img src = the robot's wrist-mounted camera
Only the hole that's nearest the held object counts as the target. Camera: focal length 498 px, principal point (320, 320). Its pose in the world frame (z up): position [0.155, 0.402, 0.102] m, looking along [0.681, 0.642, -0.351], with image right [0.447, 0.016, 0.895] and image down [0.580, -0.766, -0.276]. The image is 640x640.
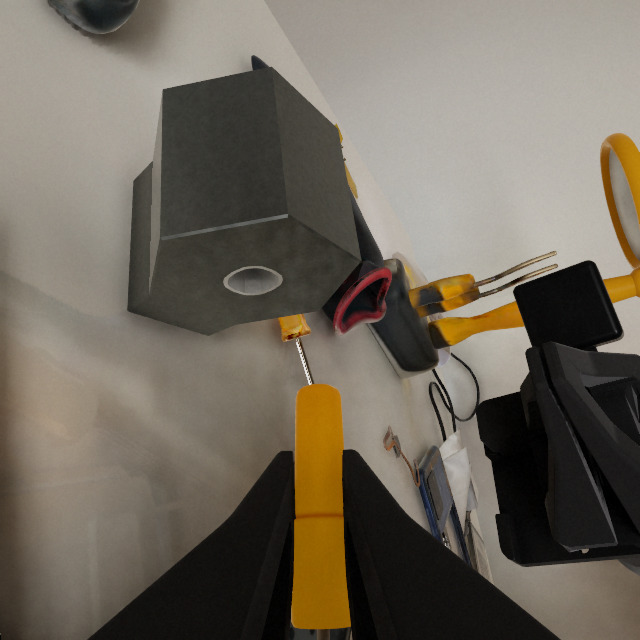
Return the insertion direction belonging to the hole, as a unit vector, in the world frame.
[-0.30, 0.96, 0.00]

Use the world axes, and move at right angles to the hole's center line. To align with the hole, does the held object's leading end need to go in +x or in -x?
-x

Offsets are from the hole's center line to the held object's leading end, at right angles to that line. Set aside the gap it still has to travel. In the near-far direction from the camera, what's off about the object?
It's too near the camera.

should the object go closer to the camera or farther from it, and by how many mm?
farther from the camera, 0.9 mm

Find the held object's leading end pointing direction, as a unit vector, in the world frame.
[-0.23, 0.97, 0.07]

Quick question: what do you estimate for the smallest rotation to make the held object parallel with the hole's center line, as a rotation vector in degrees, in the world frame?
[-4, -1, 4]

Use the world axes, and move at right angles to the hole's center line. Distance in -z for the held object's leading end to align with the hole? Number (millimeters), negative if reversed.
13.2

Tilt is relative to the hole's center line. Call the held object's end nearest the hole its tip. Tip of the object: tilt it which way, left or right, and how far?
6° to the left

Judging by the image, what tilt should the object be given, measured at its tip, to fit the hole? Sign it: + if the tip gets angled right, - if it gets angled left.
-6°
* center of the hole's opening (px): (253, 281)
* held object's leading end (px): (318, 388)
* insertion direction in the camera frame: [-0.12, -0.90, 0.41]
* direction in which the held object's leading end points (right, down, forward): [-0.02, -0.90, 0.44]
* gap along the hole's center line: 32.9 mm
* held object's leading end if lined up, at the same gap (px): (261, 395)
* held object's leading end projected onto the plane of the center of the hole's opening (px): (304, 275)
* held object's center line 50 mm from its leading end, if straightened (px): (345, 616)
